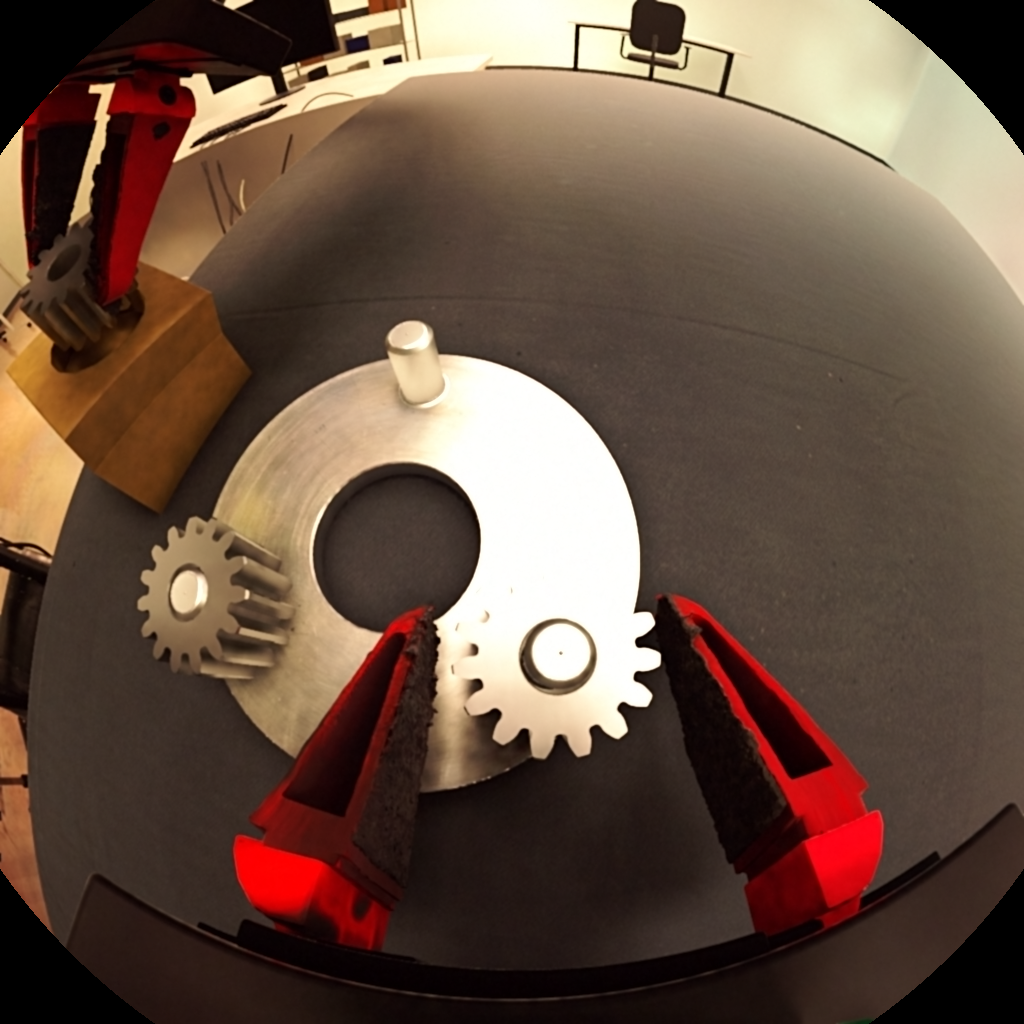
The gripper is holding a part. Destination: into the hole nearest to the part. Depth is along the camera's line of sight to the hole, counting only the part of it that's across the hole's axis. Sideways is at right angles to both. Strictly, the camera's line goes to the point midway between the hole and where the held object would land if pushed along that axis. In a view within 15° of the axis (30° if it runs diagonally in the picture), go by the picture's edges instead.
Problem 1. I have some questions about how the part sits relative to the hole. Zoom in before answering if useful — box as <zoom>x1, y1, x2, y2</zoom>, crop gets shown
<zoom>10, 210, 220, 420</zoom>
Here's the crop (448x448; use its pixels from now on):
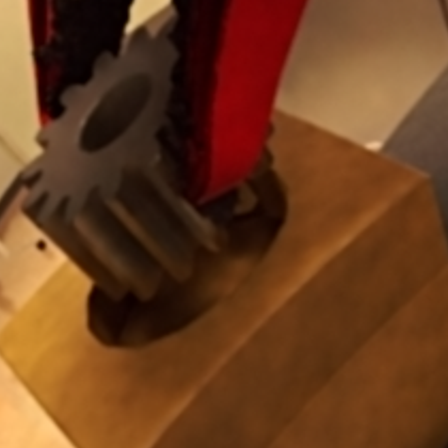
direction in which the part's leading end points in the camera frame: [-0.29, 0.17, 0.94]
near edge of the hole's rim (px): (213, 308)

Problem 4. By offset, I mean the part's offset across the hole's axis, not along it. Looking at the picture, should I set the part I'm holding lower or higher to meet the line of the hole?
lower

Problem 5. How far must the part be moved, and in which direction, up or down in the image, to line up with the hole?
3.5 mm down
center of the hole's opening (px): (183, 249)
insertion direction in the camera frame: [-0.28, 0.39, 0.87]

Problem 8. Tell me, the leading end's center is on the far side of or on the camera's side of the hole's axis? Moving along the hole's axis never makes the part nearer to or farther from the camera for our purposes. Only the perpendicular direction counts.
far side

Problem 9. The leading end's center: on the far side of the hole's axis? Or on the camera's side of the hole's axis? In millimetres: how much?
8.2 mm to the far side
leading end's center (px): (179, 196)
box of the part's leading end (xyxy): [92, 103, 275, 302]
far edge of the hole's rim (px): (160, 200)
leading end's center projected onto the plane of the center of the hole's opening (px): (189, 218)
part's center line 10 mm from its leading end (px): (154, 165)

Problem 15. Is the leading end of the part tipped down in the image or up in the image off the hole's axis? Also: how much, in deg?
10° up

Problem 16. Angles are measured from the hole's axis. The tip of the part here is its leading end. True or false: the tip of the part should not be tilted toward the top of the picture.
True
